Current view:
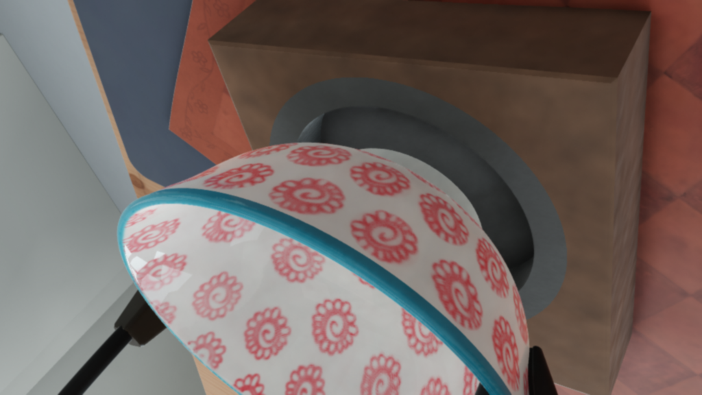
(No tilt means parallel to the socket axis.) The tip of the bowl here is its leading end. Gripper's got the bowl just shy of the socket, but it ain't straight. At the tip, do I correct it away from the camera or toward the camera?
Away
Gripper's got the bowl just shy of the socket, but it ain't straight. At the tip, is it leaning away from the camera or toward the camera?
Toward
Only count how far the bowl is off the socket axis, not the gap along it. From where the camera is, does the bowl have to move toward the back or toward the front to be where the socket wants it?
back
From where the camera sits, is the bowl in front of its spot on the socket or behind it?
in front
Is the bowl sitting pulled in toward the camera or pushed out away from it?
Pulled in toward the camera, 9.1 mm.
